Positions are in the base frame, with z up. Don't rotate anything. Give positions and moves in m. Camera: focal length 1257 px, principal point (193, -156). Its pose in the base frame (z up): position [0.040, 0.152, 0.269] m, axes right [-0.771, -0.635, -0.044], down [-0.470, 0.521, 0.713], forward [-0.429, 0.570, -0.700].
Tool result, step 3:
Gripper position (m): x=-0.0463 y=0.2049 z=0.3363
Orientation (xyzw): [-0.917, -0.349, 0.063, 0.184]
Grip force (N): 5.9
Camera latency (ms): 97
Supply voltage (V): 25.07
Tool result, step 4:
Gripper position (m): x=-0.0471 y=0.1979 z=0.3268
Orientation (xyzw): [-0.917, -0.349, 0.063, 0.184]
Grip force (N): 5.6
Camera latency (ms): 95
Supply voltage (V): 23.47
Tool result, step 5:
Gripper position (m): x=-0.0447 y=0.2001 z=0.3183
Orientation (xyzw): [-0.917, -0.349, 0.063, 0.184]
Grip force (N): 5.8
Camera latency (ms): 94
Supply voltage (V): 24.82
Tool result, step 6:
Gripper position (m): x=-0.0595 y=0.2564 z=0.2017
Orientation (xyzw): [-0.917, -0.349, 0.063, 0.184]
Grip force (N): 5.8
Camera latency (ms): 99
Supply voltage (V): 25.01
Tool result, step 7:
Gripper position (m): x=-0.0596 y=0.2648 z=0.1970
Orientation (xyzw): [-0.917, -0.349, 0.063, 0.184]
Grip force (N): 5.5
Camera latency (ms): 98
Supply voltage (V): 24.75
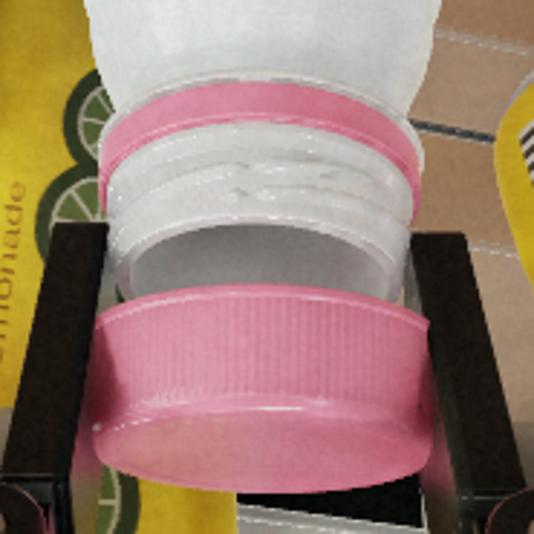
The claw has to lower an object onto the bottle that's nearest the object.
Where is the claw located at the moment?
x=-0.0596 y=0.2648 z=0.1970

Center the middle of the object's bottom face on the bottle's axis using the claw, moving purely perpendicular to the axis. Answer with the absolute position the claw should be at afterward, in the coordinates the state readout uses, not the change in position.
x=-0.0593 y=0.2651 z=0.1970

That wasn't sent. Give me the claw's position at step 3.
x=-0.0463 y=0.2049 z=0.3363

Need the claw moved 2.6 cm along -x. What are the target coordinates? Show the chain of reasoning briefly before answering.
Now at x=-0.0596 y=0.2648 z=0.1970
Move by x=-0.0260 y=0.0000 z=0.0000
x: -0.0596 - 0.0260 = -0.0856
y: 0.2648 + 0.0000 = 0.2648
z: 0.1970 + 0.0000 = 0.1970
So: x=-0.0856 y=0.2648 z=0.1970
